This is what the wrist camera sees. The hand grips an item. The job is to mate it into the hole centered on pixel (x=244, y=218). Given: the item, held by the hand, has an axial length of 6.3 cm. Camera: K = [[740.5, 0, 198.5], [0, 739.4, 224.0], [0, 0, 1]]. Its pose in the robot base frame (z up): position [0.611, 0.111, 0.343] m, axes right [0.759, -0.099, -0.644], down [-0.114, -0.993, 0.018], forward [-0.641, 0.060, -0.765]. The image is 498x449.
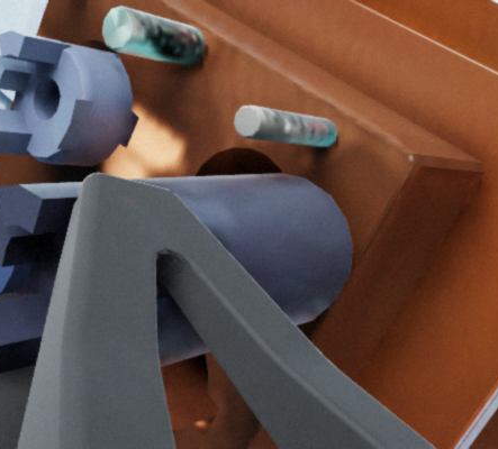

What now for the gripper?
Tilt the item's back end 3° toward the top of the picture and 2° nearer to the camera, pivoting on its leading end. Shift the item 7 mm toward the top of the picture and 15 mm further from the camera. Then guide it straight in.
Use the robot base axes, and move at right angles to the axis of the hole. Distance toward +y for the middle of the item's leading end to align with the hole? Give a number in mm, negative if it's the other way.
+8
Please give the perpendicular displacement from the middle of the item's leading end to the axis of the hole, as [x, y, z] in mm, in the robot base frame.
[-14.6, 7.7, 0.0]
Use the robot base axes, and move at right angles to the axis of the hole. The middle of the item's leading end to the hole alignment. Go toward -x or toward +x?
-x
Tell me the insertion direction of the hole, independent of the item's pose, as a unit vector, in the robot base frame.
[0.00, 0.00, -1.00]
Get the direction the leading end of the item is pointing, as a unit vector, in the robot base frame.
[0.04, 0.05, -1.00]
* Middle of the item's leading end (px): (290,249)
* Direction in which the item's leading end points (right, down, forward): [0.67, -0.07, 0.74]
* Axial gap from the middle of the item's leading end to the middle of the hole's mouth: 6 mm
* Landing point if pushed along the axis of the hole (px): (306,248)
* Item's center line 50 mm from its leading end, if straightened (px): (97,264)
